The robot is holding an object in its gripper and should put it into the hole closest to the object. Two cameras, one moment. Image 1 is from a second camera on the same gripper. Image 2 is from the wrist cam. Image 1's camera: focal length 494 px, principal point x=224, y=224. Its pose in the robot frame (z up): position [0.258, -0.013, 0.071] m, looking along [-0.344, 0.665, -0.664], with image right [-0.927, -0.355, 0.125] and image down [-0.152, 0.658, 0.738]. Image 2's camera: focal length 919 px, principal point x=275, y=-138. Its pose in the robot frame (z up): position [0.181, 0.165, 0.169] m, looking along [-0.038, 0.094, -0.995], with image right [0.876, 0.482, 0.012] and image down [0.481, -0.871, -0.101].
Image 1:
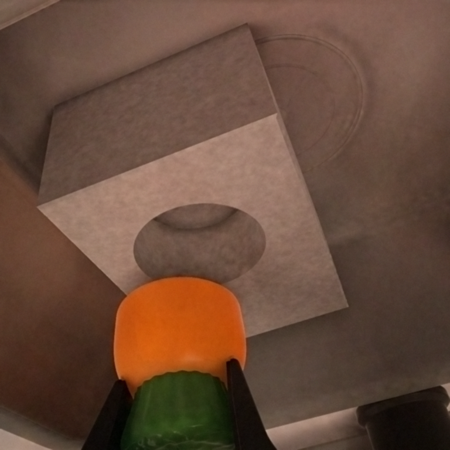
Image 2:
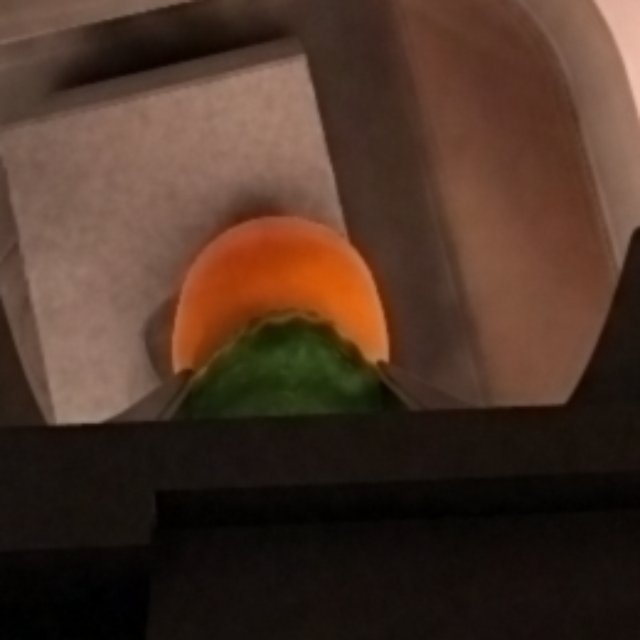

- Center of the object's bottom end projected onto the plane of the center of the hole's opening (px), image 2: x=278, y=294
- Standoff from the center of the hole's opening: 10.1 mm
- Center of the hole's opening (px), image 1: x=200, y=249
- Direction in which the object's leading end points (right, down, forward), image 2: [-0.01, 0.05, 1.00]
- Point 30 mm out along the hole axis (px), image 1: x=211, y=342

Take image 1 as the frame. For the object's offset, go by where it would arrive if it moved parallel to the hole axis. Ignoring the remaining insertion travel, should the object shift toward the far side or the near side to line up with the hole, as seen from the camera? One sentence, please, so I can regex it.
It should shift toward the near side.

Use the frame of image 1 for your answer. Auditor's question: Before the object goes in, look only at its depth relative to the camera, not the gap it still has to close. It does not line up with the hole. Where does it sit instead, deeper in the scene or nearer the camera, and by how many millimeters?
Deeper in the scene, 17.3 mm
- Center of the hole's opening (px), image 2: x=225, y=380
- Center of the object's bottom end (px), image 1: x=178, y=314

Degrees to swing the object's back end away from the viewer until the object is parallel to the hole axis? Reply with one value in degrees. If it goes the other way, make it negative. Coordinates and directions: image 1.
+3.0

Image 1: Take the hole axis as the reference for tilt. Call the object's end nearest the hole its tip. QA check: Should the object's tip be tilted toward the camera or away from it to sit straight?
The tip should be tilted 3.0° toward the camera.
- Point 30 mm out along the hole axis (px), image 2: x=217, y=466
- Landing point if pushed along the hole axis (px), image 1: x=176, y=287
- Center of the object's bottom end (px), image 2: x=279, y=314
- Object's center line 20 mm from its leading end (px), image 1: x=183, y=375
